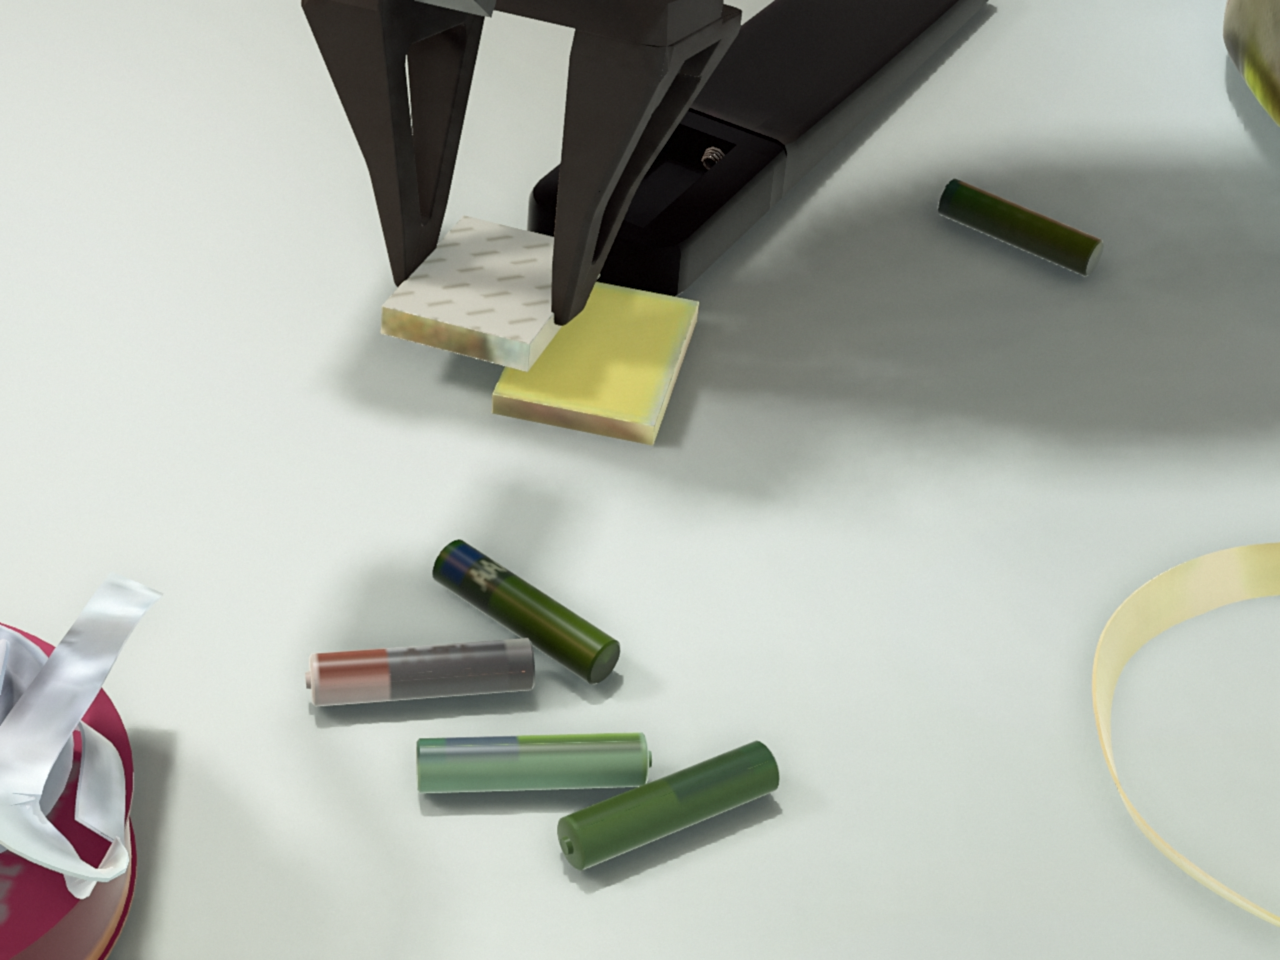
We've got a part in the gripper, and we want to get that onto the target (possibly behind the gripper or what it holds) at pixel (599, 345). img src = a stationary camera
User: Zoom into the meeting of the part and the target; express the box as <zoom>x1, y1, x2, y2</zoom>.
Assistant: <zoom>150, 40, 850, 740</zoom>
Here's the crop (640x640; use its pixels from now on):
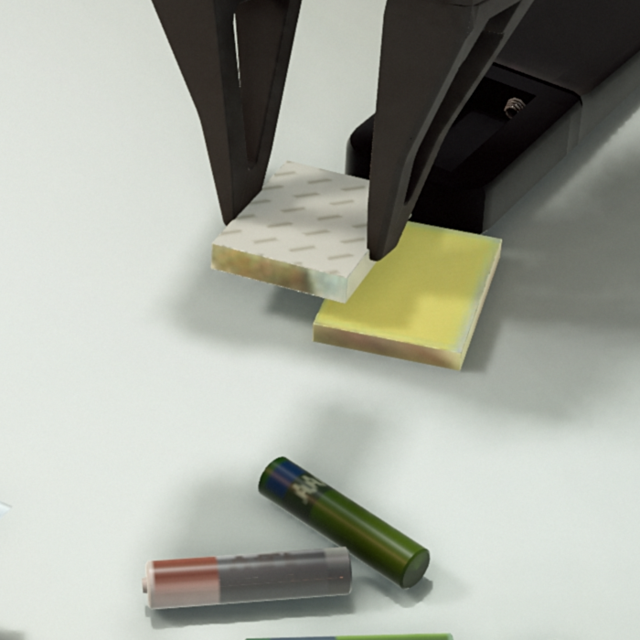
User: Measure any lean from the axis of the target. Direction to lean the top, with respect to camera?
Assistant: Toward the camera.
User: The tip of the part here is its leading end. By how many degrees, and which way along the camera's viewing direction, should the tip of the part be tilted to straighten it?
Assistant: 6° away from the camera
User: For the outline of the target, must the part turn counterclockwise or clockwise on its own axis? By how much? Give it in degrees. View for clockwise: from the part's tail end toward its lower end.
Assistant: Counterclockwise, 6 degrees
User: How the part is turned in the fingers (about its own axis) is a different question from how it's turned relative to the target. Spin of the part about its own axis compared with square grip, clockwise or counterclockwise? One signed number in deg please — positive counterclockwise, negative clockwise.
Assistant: 1
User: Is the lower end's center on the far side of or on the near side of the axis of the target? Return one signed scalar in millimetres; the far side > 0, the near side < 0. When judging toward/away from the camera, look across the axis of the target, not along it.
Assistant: 8.8
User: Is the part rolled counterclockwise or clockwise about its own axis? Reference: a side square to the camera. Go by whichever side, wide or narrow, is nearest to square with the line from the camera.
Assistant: Clockwise
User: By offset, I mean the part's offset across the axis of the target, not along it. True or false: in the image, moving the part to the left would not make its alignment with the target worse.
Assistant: False
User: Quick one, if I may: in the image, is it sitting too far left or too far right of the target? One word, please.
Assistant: left
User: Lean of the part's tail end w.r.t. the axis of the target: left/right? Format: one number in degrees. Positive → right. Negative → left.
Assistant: 1
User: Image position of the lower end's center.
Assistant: [313, 241]
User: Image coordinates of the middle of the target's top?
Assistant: [410, 279]
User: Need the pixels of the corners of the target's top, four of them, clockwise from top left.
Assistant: [363, 213], [502, 239], [462, 351], [313, 321]
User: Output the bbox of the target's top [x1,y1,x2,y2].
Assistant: [313, 213, 502, 351]
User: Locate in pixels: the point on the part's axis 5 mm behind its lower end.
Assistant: [315, 224]
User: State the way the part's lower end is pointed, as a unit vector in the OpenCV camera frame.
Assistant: [-0.10, 0.82, 0.56]
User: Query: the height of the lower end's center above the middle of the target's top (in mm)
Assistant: 3.7 mm
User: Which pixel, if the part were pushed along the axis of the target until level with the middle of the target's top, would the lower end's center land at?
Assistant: [313, 253]
